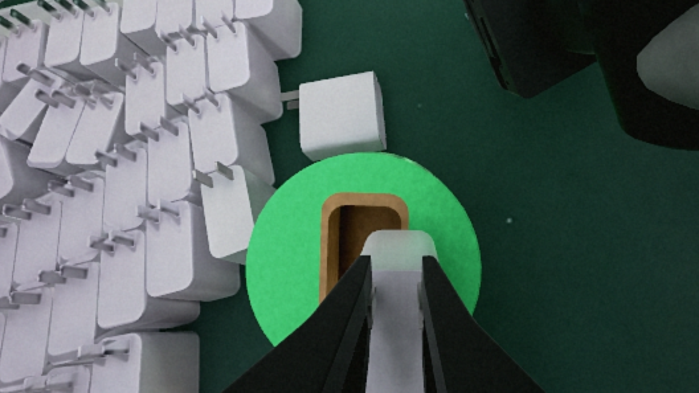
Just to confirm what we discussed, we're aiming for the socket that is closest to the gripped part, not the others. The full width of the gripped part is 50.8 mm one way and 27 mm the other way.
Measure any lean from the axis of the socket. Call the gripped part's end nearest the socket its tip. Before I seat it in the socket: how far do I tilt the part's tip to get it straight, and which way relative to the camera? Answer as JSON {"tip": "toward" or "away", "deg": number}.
{"tip": "away", "deg": 2}
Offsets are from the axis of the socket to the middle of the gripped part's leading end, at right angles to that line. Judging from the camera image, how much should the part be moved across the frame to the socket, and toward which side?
15.9 mm toward the left
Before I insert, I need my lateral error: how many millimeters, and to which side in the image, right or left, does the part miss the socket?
15.9 mm, right
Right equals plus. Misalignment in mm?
15.9 mm
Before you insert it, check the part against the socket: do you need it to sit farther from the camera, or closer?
Closer
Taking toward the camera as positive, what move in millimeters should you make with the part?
4.0 mm
